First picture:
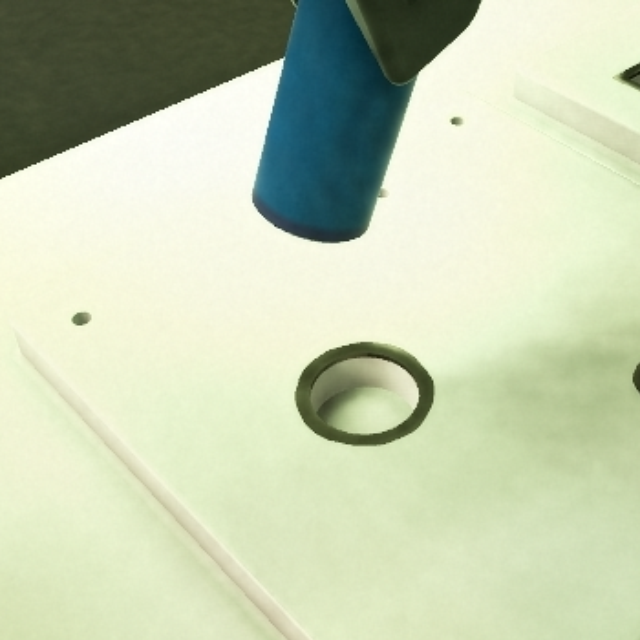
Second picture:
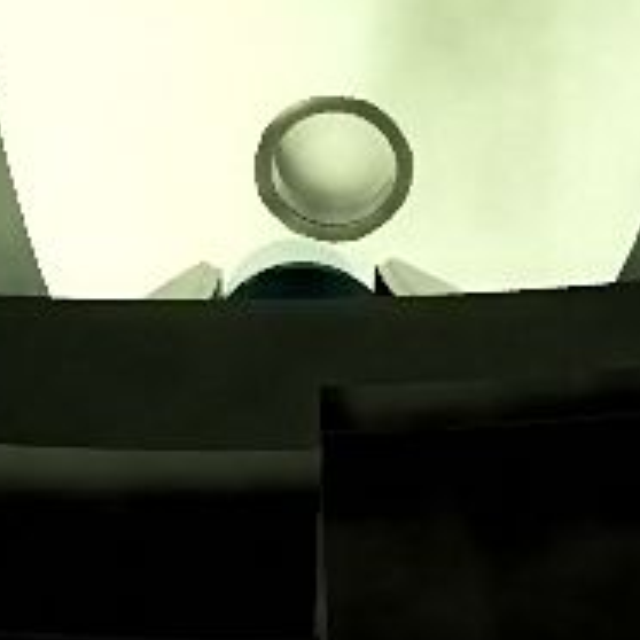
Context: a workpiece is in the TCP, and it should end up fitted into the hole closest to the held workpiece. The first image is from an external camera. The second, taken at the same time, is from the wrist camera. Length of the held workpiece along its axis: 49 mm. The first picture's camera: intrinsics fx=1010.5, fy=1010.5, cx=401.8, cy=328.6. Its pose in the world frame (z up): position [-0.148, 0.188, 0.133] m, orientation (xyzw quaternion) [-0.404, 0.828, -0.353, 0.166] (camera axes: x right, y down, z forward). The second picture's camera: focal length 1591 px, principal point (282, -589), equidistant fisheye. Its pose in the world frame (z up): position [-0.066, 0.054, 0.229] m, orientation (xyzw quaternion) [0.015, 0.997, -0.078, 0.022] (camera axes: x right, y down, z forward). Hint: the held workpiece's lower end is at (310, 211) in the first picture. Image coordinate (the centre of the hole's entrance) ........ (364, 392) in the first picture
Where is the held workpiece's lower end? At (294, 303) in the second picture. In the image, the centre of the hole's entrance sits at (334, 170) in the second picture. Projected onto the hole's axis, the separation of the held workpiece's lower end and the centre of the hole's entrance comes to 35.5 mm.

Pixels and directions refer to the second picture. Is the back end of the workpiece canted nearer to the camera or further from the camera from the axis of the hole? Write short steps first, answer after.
Leading end at (294, 303)
10 mm back along its center line: (295, 310)
If it were straight, that would be at (290, 337)
The difference has a component of 24.9 px nearer to the camera
At about 7.86 px/mm, that's 24.9 / 7.86 = 3.2 mm
Its back end leans asin(3.2 / 10) = 19° that way, so its leading end points further from the camera
Answer: Nearer
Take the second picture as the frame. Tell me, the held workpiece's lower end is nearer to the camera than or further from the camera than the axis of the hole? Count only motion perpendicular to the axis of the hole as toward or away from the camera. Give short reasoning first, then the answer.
The second picture: leading end at (294, 303), hole at (334, 170)
The first picture: leading end at (310, 211), hole at (364, 392)
Let g be the gap along the axis, d the offset away from the second picture's camera, and s the offset to the right in the second picture
s ≈ -3.6 mm
In the second picture it looks 16.4 mm out along the axis: 0.32 g + 0.95 d + 0.02 s = 16.4
In the first picture it looks 24.1 mm out along the axis: 0.67 g - 0.37 d - 0.64 s = 24.1
Solving: g = 35.5 mm, d = 5.4 mm
Answer: Further
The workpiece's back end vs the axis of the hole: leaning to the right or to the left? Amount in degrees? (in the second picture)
Right, 2 degrees
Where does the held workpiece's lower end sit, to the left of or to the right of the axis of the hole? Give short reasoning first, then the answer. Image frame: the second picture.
Leading end at (294, 303), hole at (334, 170)
Gap along the axis ≈ 35.5 mm
Pushed straight in, it lands at (304, 205)
Its miss has a component of 26.5 px to the left
Scale that way ≈ 7.31 px/mm
Offset = 26.5 / 7.31 = 3.6 mm
Answer: Left
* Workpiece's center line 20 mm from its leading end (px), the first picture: (349, 72)
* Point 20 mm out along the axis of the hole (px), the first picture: (362, 298)
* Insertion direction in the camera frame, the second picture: [0.05, 0.15, 0.99]
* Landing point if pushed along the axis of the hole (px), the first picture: (322, 392)
